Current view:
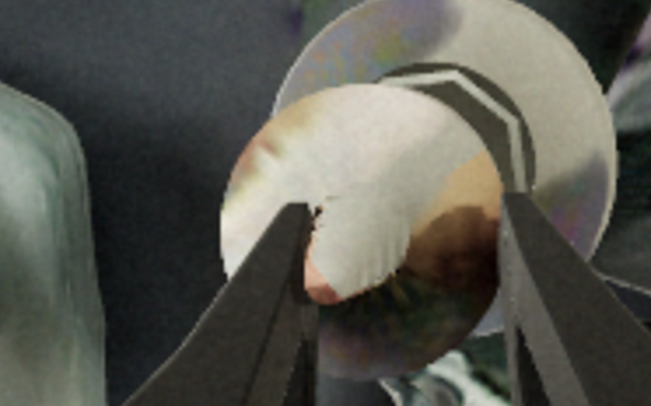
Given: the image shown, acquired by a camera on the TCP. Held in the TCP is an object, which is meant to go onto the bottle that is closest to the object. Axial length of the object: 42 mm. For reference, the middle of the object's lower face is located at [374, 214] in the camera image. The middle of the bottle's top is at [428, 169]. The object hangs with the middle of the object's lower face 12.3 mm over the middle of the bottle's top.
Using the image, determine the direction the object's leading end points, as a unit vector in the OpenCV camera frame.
[0.07, 0.09, 0.99]
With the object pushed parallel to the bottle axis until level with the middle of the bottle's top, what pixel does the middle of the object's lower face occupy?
[383, 204]
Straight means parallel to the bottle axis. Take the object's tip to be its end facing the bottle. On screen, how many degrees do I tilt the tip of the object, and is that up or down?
2°, down
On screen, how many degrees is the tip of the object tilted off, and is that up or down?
2°, up
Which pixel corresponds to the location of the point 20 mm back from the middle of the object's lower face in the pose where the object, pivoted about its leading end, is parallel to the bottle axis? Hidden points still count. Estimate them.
[354, 235]
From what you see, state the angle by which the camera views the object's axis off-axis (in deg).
11
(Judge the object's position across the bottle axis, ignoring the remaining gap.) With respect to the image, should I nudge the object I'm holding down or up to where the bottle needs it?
up
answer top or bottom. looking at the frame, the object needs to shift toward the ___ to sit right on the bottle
top
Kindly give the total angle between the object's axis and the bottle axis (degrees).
2
